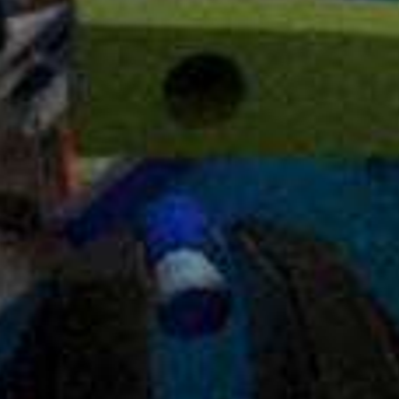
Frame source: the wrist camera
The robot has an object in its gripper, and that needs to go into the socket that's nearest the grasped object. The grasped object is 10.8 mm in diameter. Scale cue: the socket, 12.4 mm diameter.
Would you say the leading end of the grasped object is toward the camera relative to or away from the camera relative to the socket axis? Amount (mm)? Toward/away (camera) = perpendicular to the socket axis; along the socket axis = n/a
away, 7.6 mm

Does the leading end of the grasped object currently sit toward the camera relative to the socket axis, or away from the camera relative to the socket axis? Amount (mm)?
away, 7.6 mm

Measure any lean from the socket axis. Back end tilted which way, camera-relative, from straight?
Toward the camera.

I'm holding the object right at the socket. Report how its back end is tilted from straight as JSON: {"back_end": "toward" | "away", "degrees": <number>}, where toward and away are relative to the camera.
{"back_end": "toward", "degrees": 3}

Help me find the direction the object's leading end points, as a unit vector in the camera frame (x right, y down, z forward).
[-0.10, -0.41, 0.91]

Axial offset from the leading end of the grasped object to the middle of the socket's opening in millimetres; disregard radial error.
19.0 mm

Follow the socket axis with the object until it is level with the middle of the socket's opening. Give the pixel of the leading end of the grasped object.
[153, 159]

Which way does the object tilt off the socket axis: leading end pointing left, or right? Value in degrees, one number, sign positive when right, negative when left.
+1

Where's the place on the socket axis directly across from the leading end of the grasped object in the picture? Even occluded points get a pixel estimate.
[233, 152]

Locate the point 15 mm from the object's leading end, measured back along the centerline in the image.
[190, 292]

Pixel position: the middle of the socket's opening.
[204, 92]

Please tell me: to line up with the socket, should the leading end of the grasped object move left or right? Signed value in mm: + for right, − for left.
+10.6

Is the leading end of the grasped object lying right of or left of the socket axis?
left

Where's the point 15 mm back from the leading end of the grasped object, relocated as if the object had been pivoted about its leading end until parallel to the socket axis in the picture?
[195, 296]

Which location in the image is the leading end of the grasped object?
[174, 228]
